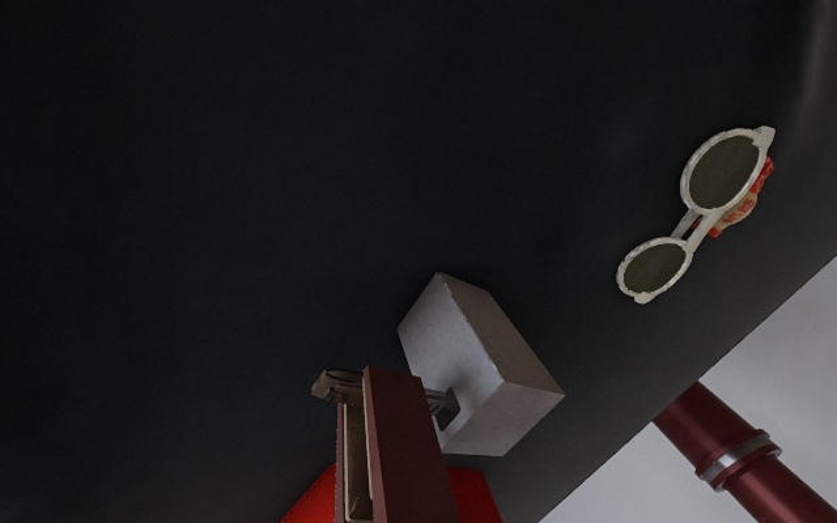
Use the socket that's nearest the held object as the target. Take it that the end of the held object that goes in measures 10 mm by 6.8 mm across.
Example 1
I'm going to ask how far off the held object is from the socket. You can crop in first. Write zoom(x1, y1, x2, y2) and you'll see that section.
zoom(370, 330, 510, 470)
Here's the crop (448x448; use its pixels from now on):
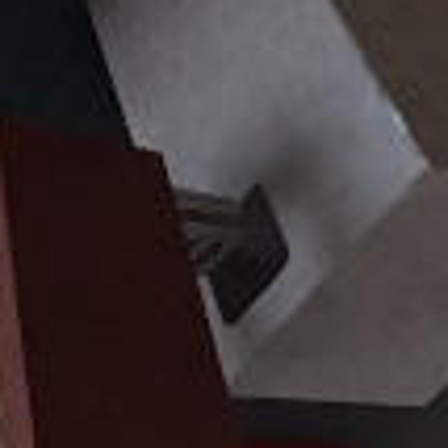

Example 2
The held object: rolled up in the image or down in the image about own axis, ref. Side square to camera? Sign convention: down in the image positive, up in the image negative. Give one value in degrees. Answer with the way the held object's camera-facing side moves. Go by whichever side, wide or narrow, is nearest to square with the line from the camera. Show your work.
Across its leading end, its midline runs from x=216, y=217 to x=228, y=259
Square to the camera, that would run from x=225, y=214 to x=220, y=262
So it's rolled about 36° up in the image
Answer: -36

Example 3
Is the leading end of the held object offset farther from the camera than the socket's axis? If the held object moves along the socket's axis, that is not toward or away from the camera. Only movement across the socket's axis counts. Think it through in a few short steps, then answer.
Leading end at x=222, y=238, socket at x=243, y=254
Gap along the axis ≈ 2.5 mm
Pushed straight in, it lands at x=236, y=240
Its miss has a component of 7.8 px farther from the camera
Scale that way ≈ 4.91 px/mm
Offset = 7.8 / 4.91 = 1.6 mm
Answer: Yes

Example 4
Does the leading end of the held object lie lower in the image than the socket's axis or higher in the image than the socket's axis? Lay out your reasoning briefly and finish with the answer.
Leading end at x=222, y=238, socket at x=243, y=254
Gap along the axis ≈ 2.5 mm
Pushed straight in, it lands at x=236, y=240
Its miss has a component of 13.3 px up in the image
Scale that way ≈ 8.18 px/mm
Offset = 13.3 / 8.18 = 1.6 mm
Answer: Higher

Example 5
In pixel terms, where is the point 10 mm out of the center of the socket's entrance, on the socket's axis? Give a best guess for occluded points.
x=183, y=246

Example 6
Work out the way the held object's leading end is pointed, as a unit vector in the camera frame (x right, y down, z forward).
[0.80, 0.33, 0.50]
